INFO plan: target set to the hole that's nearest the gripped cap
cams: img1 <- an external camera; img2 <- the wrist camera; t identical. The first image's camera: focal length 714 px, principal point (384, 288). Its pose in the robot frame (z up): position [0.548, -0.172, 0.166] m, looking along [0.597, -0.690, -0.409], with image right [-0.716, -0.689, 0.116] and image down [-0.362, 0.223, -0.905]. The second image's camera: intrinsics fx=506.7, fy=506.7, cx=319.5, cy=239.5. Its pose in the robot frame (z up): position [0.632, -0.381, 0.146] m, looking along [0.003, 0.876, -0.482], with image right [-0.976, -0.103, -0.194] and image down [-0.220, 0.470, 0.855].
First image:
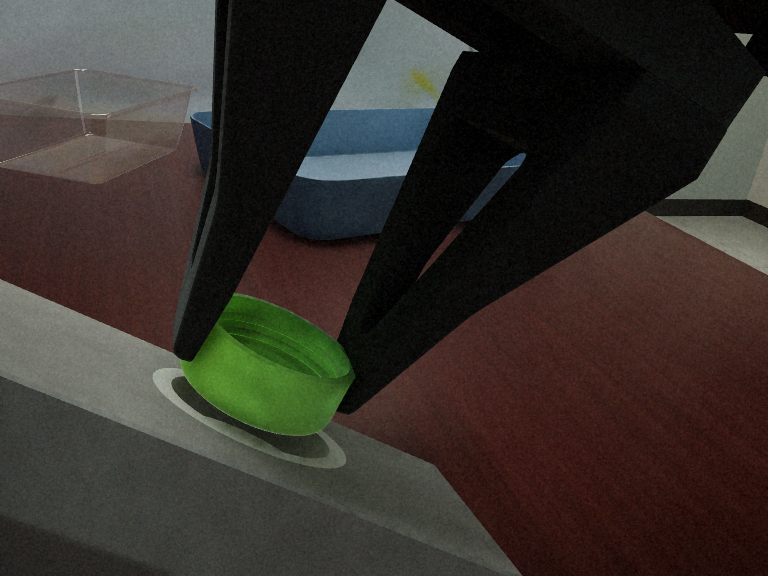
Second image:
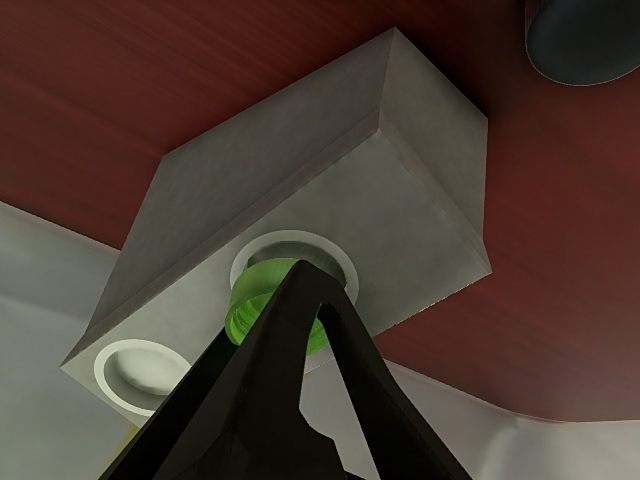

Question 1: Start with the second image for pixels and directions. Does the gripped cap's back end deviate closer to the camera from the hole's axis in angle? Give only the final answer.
no
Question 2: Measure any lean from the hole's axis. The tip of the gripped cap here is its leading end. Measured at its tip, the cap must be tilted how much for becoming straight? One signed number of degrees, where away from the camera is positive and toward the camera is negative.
+8°
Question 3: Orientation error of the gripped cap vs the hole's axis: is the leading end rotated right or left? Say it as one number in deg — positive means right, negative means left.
-10
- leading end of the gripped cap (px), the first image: (254, 390)
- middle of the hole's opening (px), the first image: (252, 415)
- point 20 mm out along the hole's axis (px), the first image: (299, 320)
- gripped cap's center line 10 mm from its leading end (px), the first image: (276, 346)
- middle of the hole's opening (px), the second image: (293, 285)
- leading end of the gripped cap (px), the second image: (283, 293)
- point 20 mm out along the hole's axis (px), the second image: (281, 330)
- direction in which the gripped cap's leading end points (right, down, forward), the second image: [-0.02, -0.65, 0.76]
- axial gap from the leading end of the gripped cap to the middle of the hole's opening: 0.40 cm
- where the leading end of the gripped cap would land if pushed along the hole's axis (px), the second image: (286, 284)
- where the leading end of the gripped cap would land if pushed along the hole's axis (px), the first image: (244, 410)
